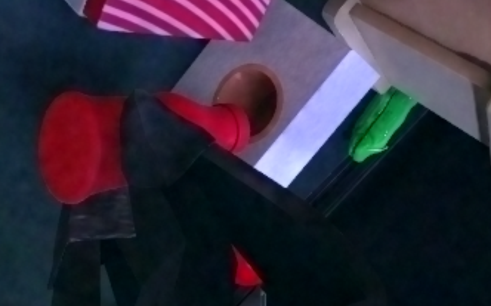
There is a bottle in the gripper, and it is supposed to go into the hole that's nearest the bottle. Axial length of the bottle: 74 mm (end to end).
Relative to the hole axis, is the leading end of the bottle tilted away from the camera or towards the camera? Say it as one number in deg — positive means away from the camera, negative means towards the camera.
-5

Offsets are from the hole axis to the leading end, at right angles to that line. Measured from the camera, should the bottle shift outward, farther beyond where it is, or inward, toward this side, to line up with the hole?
Outward

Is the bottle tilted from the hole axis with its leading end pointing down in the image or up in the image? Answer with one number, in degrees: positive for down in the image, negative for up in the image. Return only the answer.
-15

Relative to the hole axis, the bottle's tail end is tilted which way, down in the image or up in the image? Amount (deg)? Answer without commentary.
down, 15 deg
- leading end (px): [231, 129]
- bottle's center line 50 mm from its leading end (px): [130, 139]
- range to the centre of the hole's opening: 20.8 cm
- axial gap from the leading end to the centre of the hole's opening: 17.0 mm
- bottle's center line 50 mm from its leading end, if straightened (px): [149, 102]
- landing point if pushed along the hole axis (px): [251, 135]
